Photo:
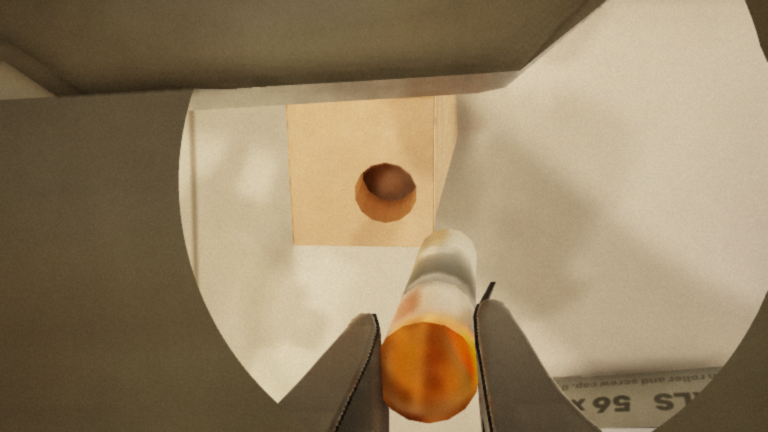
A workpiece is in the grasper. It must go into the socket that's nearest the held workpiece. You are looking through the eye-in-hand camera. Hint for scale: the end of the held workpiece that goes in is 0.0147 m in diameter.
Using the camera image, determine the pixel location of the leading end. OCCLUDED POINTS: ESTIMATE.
[447, 256]
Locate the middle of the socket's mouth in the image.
[385, 193]
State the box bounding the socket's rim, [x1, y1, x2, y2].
[355, 162, 416, 222]
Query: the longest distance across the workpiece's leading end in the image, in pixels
58 px
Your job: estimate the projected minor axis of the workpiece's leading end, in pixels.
55 px
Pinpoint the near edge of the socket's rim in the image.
[388, 162]
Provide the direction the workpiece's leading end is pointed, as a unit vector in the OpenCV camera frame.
[0.12, -0.17, 0.98]
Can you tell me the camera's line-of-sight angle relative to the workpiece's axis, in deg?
13°
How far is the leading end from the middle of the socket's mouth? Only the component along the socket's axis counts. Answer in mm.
31.8 mm
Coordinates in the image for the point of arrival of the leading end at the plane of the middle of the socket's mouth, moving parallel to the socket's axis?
[447, 217]
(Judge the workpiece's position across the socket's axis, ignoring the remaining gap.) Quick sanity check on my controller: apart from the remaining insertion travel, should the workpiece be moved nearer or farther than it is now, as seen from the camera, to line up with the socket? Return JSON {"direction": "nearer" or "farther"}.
{"direction": "nearer"}
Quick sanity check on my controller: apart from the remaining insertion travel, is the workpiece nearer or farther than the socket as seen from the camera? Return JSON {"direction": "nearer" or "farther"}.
{"direction": "farther"}
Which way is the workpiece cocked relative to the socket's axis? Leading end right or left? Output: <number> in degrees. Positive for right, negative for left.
4
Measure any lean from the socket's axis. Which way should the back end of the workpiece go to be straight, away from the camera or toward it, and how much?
Away from the camera, 8 degrees.
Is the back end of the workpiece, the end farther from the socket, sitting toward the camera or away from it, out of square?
Toward the camera
